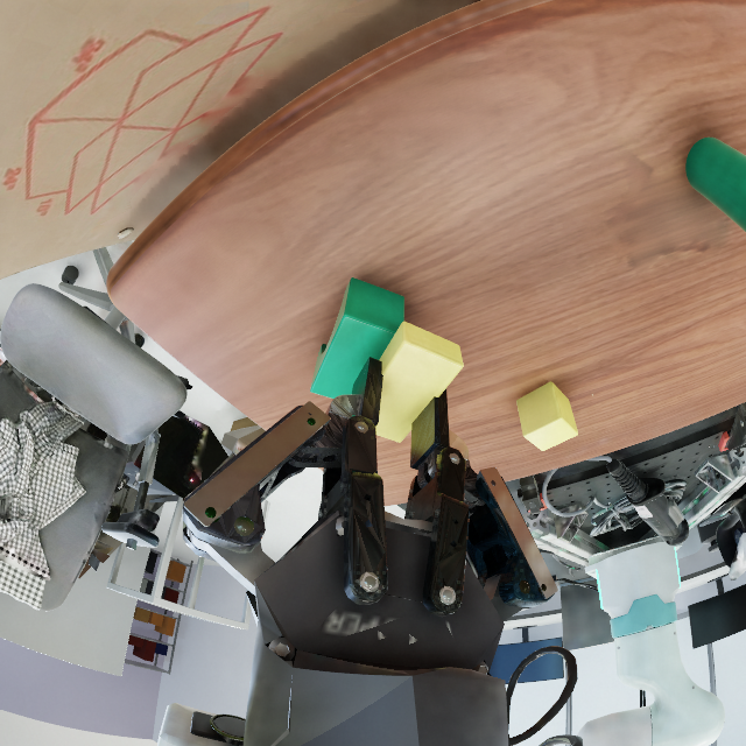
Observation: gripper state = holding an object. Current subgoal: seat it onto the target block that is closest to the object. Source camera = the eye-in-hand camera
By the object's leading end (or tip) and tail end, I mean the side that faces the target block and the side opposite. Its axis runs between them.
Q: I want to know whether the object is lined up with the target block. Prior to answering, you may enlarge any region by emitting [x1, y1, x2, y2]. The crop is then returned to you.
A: [280, 180, 640, 540]
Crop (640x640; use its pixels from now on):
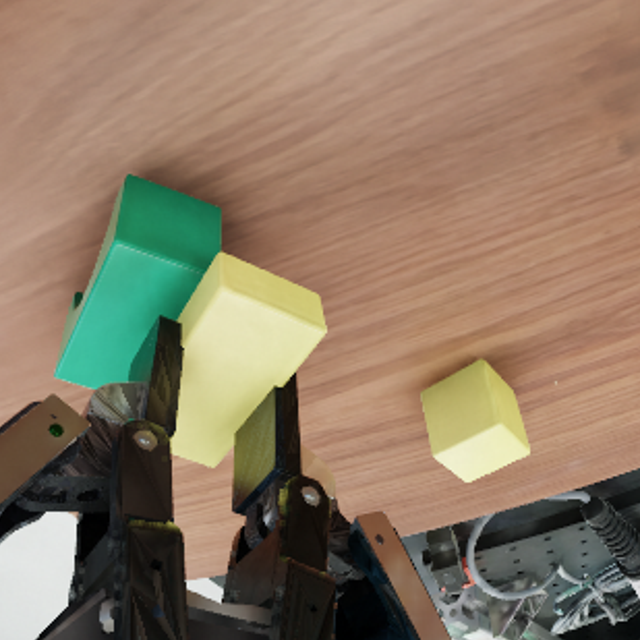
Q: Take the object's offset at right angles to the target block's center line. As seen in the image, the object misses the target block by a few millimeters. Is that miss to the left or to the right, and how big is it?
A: To the right, 25 mm
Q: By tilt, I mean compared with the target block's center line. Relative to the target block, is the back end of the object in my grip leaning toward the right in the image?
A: No
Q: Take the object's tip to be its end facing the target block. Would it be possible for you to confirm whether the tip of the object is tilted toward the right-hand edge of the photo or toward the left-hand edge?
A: It is tilted toward the right-hand edge.
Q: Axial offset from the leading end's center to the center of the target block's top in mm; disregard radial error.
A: 5 mm
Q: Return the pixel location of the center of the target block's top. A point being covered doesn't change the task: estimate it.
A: [128, 332]
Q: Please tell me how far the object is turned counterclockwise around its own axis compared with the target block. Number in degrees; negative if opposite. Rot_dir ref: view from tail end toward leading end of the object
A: -1
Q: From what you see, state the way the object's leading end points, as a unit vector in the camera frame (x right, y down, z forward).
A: [0.09, -0.67, 0.74]
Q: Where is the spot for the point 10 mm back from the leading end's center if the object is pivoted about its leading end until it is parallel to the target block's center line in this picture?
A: [216, 380]
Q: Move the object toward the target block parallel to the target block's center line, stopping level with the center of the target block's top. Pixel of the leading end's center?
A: [217, 336]
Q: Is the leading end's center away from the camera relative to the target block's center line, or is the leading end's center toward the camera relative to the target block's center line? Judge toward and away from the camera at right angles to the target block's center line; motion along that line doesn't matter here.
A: toward
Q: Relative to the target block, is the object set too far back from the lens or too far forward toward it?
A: Too far forward toward the lens, 1 mm.
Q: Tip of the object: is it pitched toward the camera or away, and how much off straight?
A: Away, 6°
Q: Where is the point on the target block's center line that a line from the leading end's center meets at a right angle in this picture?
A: [126, 347]
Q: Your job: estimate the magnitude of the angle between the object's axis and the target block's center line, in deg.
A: 6°
